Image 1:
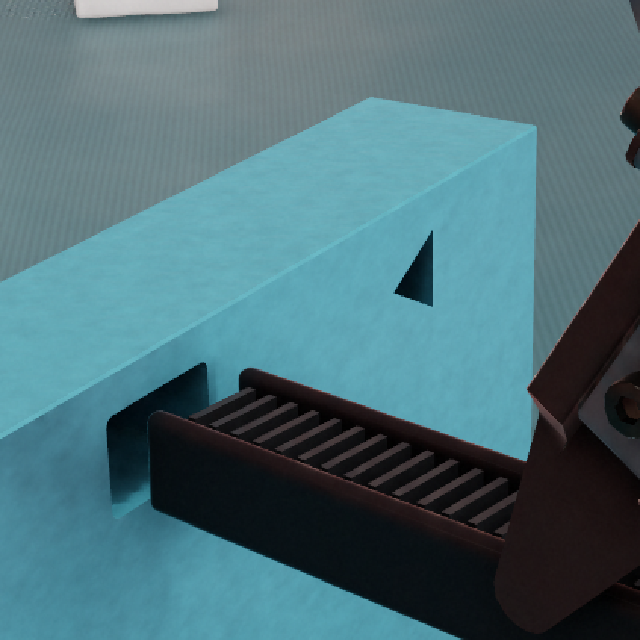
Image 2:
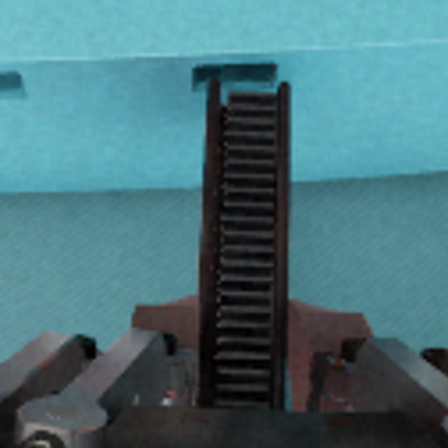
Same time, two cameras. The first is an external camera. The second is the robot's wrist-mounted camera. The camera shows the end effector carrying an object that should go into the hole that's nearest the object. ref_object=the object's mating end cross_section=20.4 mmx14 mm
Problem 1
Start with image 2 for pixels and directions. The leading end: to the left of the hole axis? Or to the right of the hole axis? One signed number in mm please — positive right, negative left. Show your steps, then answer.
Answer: Leading end at x=247, y=90, hole at x=234, y=77
Gap along the axis ≈ 4.0 mm
Pushed straight in, it lands at x=246, y=76
Its miss has a component of 12.1 px right
Scale that way ≈ 3.96 px/mm
Offset = 12.1 / 3.96 = 3.1 mm
Final answer: 3.1
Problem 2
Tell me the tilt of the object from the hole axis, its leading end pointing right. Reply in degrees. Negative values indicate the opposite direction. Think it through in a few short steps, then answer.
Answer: Leading end at x=247, y=90
50 mm back along its center line: x=241, y=283
If it were straight, that would be at x=263, y=282
The difference has a component of 21.8 px left
At about 4.36 px/mm, that's 21.8 / 4.36 = 5.0 mm
Its rear end leans asin(5.0 / 50) = 6° that way, so its leading end points right
Final answer: 6
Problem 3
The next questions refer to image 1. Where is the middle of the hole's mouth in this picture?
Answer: x=160, y=439
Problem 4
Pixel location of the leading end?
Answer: x=198, y=435
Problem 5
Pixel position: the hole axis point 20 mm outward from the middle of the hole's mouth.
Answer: x=287, y=478
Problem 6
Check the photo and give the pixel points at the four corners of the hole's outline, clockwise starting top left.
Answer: x=105, y=419, x=206, y=358, x=211, y=457, x=113, y=522
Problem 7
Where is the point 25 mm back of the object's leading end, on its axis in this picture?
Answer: x=348, y=493
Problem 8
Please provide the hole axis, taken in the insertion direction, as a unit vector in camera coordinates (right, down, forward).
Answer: [-0.78, -0.21, 0.59]
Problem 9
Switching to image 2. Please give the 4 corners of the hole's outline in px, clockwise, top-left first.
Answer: x=193, y=65, x=278, y=61, x=274, y=88, x=192, y=92
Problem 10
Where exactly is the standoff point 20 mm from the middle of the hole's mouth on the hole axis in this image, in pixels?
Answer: x=240, y=150
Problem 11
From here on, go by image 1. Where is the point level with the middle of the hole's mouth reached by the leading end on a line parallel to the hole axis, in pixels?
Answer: x=174, y=428
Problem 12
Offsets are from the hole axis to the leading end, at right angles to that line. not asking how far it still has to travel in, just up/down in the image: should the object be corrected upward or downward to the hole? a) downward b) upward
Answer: a
